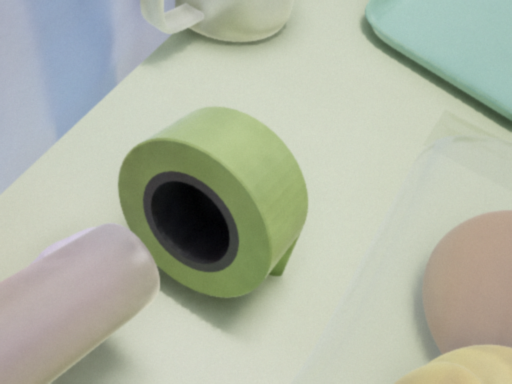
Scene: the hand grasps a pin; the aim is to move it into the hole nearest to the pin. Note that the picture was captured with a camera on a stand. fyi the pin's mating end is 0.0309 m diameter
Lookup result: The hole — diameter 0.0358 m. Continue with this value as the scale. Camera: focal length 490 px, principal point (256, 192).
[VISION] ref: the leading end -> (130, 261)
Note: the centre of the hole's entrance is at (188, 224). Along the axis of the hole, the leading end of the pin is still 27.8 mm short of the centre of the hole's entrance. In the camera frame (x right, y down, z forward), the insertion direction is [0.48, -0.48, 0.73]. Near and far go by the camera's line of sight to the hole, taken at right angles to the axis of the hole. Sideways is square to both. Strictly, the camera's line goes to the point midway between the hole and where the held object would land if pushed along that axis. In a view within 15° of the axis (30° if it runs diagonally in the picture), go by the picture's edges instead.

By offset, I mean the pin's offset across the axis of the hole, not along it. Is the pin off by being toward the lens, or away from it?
Away from the lens, 1 mm.

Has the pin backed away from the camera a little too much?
Yes

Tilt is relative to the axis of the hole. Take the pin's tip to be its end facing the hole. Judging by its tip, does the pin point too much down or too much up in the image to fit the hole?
down

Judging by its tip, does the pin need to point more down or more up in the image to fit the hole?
up

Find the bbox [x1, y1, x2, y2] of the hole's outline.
[151, 181, 229, 263]

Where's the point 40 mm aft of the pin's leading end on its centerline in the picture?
(18, 336)

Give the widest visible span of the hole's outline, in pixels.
96 px

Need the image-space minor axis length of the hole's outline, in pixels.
62 px

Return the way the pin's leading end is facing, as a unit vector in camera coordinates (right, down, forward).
[0.57, -0.41, 0.71]

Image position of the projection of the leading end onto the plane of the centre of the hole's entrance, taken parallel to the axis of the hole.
(180, 217)
